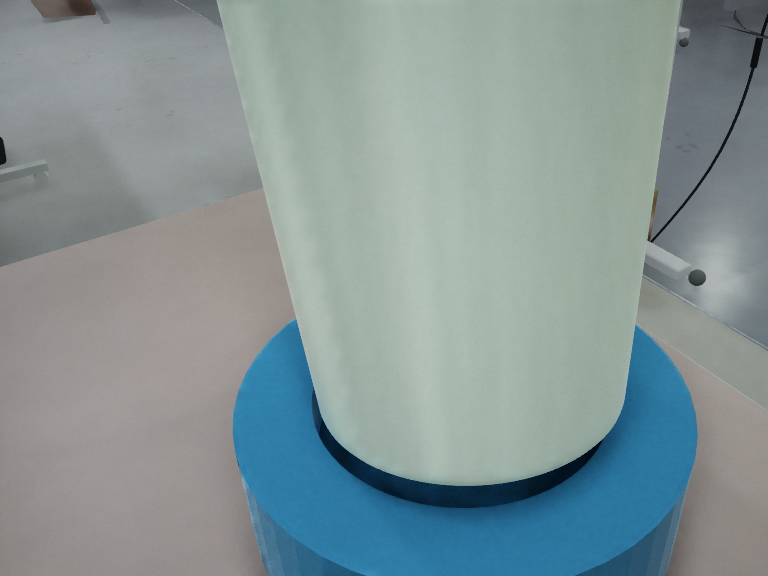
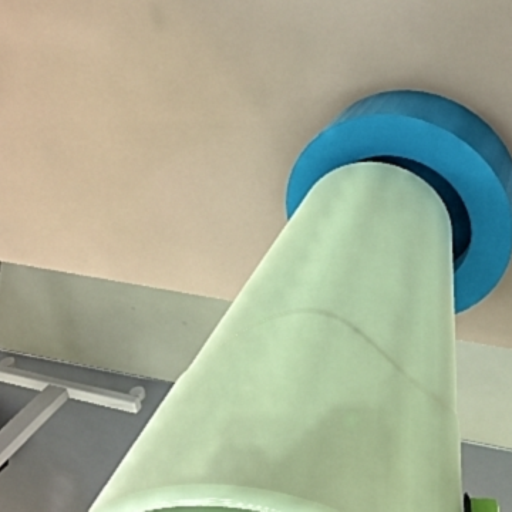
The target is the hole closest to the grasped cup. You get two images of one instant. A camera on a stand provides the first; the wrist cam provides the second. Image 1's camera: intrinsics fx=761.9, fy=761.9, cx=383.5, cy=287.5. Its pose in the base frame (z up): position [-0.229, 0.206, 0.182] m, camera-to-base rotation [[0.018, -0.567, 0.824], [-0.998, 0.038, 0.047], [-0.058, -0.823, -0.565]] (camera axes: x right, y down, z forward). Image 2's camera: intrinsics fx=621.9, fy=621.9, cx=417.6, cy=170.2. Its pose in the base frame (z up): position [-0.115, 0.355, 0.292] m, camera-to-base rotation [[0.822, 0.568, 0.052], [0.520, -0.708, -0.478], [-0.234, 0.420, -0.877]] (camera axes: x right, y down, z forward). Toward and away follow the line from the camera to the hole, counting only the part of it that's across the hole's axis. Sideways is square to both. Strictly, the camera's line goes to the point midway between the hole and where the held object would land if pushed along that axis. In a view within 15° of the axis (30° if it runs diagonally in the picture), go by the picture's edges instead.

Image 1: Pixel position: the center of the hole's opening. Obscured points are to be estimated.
[458, 389]
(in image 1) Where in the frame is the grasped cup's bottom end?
[469, 389]
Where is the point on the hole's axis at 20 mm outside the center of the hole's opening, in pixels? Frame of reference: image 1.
[457, 322]
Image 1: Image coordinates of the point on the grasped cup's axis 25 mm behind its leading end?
[462, 290]
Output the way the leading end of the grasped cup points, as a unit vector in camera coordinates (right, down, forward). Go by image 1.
[0.11, 0.89, 0.44]
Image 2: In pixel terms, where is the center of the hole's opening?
[395, 226]
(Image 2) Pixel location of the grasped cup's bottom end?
[376, 227]
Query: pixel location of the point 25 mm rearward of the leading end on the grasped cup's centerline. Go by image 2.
[366, 260]
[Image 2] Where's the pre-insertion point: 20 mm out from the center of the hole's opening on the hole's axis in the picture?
[382, 249]
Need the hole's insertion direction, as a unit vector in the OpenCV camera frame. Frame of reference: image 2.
[0.23, -0.42, 0.88]
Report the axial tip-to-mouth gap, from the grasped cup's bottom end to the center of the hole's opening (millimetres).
6
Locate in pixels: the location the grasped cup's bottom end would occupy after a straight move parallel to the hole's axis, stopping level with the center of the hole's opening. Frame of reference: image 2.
[380, 220]
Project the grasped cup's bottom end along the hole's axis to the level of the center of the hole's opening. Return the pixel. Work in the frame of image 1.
[469, 410]
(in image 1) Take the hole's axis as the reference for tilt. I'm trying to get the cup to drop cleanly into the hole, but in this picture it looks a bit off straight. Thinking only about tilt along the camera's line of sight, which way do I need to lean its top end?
Toward the camera
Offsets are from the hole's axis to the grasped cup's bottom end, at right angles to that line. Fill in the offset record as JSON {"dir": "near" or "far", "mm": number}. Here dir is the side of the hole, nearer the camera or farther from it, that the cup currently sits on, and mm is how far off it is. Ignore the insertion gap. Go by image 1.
{"dir": "near", "mm": 7}
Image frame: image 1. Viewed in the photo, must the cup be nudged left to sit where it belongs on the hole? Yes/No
Yes
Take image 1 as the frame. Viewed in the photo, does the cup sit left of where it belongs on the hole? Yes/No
No
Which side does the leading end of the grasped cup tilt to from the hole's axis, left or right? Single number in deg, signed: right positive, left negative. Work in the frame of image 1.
3
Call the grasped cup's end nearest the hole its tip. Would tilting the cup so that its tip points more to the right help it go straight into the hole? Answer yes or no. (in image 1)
no
